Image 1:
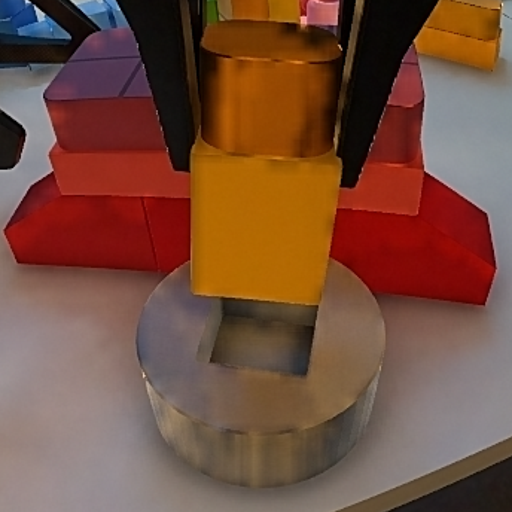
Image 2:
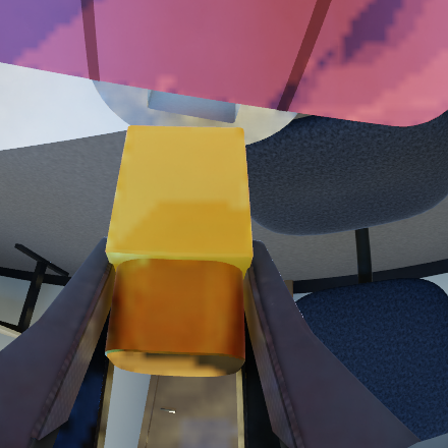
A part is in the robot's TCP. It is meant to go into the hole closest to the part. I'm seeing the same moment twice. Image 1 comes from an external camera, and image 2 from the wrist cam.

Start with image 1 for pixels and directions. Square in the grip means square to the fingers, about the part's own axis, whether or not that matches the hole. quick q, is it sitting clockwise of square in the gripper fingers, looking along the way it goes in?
no

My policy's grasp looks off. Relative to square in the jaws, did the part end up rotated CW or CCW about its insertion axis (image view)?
CCW

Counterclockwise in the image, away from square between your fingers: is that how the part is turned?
Yes

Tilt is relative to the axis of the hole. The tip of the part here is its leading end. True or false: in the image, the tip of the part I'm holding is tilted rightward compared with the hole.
False

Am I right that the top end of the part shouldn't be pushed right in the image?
Yes

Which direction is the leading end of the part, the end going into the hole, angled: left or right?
left

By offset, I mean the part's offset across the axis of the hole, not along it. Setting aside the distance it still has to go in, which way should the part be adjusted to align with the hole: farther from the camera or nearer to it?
Farther

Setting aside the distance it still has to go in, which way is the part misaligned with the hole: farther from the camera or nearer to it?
Nearer

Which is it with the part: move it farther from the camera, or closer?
Move it farther from the camera, 2 mm.

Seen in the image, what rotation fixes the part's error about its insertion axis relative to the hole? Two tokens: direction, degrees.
clockwise 8

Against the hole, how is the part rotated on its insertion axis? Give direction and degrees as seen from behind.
Anticlockwise 8°

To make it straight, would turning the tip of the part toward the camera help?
No
